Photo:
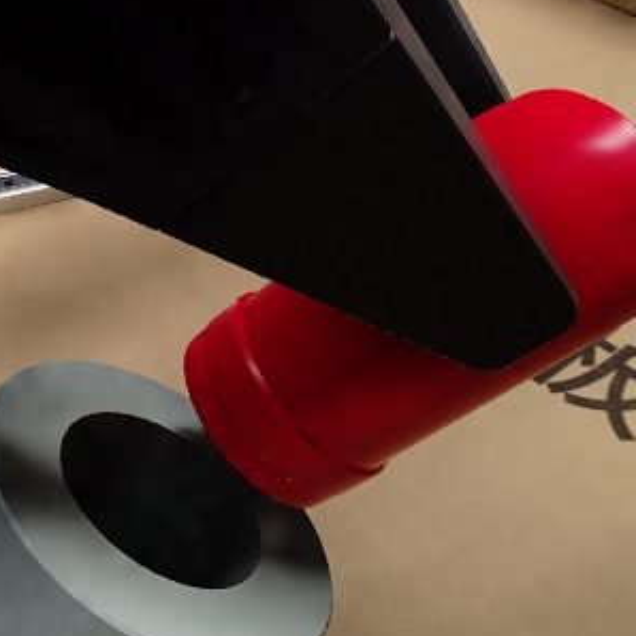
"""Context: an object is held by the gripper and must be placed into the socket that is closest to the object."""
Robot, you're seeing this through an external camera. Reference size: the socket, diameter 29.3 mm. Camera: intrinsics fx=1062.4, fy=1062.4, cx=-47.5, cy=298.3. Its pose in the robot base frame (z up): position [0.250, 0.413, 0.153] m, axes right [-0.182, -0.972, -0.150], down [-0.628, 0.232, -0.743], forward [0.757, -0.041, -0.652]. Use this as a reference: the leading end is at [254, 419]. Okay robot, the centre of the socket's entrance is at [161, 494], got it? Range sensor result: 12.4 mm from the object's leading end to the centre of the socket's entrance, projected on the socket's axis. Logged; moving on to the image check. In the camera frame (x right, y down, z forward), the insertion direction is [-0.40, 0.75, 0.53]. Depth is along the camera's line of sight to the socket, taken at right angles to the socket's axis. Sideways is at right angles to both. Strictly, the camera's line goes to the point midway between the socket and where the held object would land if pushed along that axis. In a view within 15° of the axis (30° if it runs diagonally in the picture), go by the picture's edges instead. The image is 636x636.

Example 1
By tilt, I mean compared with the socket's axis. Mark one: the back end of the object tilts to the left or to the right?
right
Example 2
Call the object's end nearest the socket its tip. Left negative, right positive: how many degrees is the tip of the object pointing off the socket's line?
-15°
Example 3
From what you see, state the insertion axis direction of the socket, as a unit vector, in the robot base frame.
[0.00, 0.54, -0.84]
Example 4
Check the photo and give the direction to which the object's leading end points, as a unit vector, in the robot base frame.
[0.18, 0.68, -0.71]
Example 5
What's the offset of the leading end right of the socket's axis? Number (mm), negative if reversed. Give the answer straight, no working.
3.4
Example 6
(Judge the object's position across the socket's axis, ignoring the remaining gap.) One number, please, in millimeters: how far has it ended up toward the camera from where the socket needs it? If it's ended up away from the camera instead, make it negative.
-8.6 mm
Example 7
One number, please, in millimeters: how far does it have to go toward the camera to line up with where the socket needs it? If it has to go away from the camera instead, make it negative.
+8.6 mm
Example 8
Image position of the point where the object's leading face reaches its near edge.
[224, 460]
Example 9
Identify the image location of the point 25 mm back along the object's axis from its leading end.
[416, 309]
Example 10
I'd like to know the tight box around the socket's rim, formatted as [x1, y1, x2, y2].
[60, 411, 261, 589]
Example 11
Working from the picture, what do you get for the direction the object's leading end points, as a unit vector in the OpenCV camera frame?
[-0.58, 0.57, 0.57]
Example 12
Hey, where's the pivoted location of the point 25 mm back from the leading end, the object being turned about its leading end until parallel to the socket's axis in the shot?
[372, 271]
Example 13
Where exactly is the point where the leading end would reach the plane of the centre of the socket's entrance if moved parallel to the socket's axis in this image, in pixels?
[204, 482]
